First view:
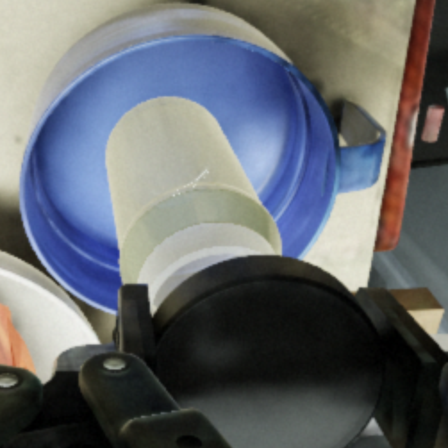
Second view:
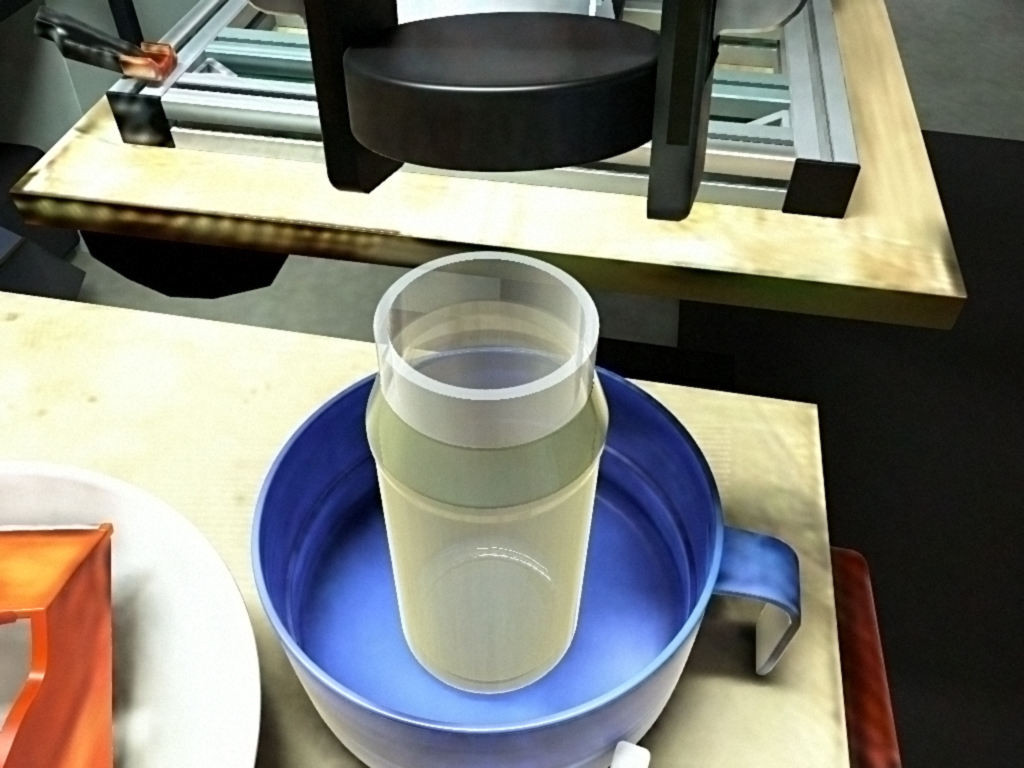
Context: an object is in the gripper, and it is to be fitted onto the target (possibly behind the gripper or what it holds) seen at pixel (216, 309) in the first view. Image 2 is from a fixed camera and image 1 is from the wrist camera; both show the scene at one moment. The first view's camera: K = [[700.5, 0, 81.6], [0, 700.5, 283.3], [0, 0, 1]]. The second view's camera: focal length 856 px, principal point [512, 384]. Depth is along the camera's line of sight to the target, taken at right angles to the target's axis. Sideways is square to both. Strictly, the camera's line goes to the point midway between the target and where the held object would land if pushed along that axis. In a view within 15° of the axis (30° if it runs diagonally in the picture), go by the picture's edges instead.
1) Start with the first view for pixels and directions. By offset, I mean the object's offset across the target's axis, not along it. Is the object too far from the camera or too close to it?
Too close to the camera, by 10 mm.
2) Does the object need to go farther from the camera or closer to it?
Farther from the camera, by 10 mm.
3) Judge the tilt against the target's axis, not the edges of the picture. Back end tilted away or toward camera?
toward
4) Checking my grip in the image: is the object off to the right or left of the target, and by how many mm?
Right, 5 mm
